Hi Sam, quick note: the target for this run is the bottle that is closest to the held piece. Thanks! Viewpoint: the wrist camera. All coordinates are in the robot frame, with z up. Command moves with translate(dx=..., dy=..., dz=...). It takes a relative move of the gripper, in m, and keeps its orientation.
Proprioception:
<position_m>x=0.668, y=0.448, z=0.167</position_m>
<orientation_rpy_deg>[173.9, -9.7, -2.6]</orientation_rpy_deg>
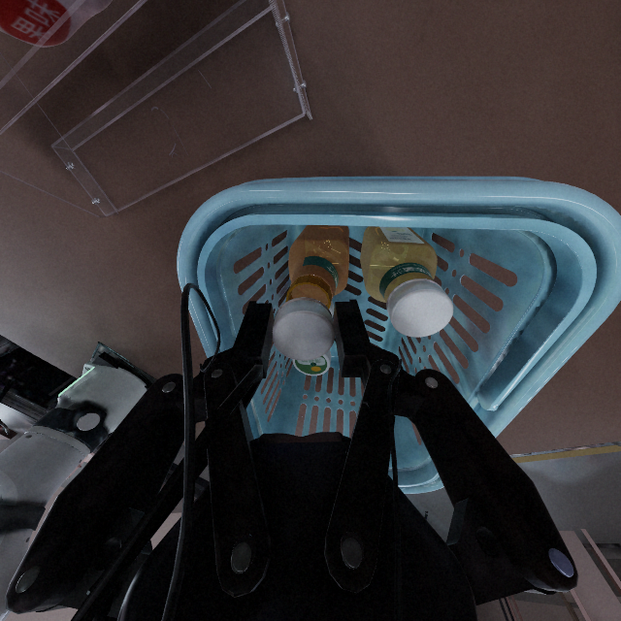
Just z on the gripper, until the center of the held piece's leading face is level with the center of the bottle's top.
translate(dx=0.000, dy=0.000, dz=-0.016)

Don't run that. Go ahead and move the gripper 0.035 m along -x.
translate(dx=-0.035, dy=0.000, dz=0.000)
